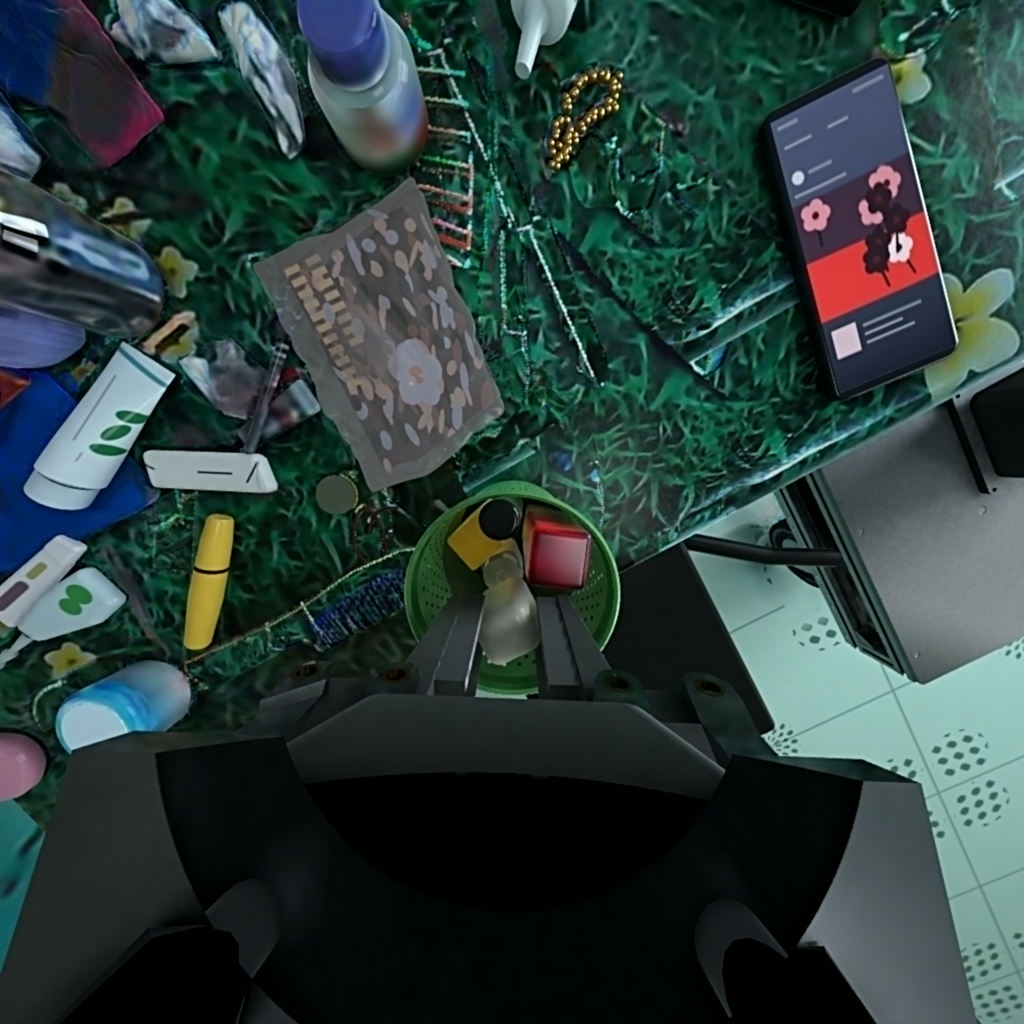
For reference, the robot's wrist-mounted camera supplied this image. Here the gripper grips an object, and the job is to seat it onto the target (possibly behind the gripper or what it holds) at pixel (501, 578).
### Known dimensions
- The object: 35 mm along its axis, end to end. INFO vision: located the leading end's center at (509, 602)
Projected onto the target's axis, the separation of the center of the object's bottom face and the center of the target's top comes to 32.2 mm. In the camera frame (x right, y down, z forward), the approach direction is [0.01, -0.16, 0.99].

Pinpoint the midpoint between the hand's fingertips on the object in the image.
(510, 623)
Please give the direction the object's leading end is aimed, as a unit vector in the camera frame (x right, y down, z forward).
[0.01, -0.11, 0.99]
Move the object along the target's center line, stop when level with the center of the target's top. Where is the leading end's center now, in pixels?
(510, 578)
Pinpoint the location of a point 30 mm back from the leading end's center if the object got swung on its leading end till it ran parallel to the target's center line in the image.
(507, 635)
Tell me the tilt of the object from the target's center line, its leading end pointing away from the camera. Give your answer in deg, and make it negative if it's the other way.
3
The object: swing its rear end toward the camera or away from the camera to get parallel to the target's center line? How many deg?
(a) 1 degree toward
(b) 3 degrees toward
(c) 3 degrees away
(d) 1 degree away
c
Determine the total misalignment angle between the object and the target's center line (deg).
3 degrees
